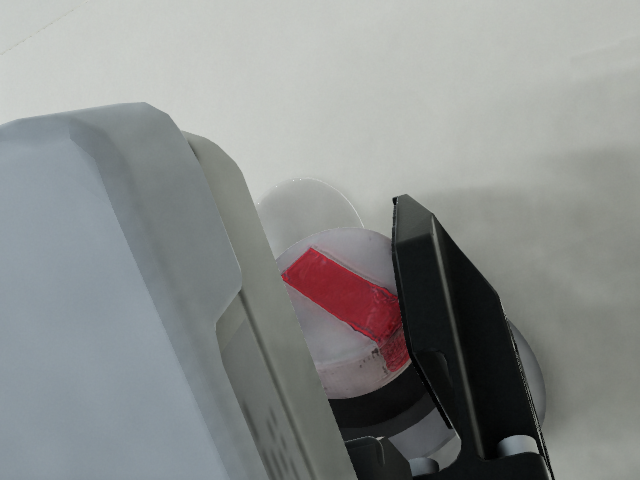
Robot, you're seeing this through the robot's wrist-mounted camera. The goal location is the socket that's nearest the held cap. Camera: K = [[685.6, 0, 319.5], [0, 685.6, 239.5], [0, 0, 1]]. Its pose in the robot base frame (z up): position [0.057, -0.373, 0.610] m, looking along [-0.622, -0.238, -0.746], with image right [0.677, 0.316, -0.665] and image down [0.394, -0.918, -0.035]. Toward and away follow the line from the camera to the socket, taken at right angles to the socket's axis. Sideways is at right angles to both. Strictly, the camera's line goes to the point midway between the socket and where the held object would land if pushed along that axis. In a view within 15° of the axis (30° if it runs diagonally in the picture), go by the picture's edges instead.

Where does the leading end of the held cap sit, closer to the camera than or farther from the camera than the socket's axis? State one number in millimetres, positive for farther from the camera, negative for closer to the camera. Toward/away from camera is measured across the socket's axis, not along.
2.0

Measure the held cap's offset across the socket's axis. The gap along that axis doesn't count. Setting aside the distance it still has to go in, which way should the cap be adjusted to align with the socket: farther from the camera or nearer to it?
Nearer

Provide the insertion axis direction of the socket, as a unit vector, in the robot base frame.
[0.00, -0.65, -0.76]

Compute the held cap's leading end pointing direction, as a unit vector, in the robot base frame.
[0.01, -0.65, -0.76]

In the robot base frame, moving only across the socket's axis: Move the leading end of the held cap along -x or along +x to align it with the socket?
+x

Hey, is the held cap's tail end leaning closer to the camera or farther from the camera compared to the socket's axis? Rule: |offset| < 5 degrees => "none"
none

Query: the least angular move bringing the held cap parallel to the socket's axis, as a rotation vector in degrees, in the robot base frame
[1, 1, -1]
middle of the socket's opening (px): (358, 347)
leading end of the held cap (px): (347, 324)
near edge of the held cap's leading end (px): (380, 388)
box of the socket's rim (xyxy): [278, 278, 444, 428]
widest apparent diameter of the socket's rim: 171 px
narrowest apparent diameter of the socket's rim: 143 px
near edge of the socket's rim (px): (395, 417)
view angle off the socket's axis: 34.3 degrees
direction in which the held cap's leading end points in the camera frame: [0.31, 0.63, 0.71]
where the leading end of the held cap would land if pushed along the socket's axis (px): (356, 341)
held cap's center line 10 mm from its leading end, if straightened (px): (335, 301)
